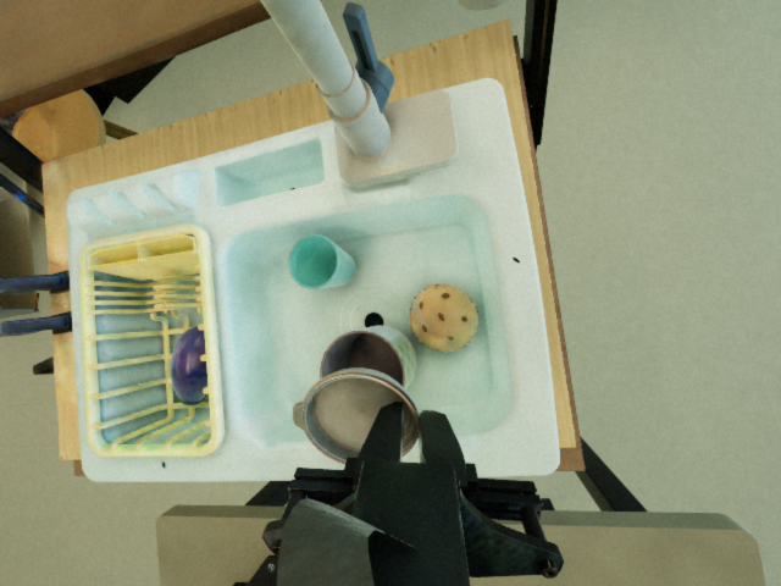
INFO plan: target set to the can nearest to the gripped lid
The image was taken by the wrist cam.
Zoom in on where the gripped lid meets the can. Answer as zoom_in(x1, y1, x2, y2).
zoom_in(290, 300, 490, 500)
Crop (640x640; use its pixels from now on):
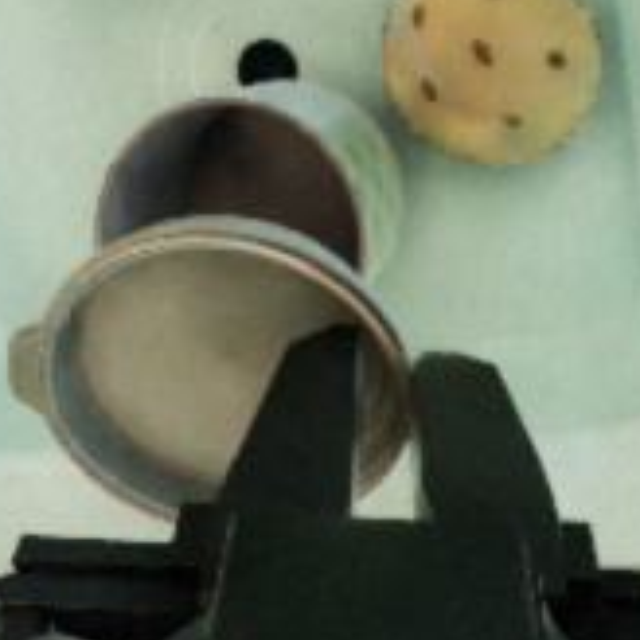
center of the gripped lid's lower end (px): [230, 354]
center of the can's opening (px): [226, 239]
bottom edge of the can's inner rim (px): [225, 377]
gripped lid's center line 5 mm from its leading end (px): [225, 375]
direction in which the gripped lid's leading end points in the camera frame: [0.08, -0.36, 0.93]
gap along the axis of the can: 41 mm
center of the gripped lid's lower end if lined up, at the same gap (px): [154, 291]
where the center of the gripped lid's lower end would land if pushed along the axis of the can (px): [288, 290]
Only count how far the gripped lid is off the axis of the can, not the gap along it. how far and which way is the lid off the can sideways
14 mm right
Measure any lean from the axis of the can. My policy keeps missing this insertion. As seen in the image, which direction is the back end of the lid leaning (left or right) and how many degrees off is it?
Right, 6.9 degrees
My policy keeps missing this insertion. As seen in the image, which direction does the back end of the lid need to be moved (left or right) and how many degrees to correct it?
Left, 6.9 degrees
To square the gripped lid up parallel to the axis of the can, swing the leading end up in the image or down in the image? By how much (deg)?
down, 22.6 deg
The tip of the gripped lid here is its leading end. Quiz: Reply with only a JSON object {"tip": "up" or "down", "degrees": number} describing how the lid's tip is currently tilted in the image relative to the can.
{"tip": "up", "degrees": 22.6}
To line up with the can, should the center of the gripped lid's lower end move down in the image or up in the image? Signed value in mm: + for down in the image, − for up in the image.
-10
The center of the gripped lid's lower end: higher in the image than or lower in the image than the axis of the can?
lower
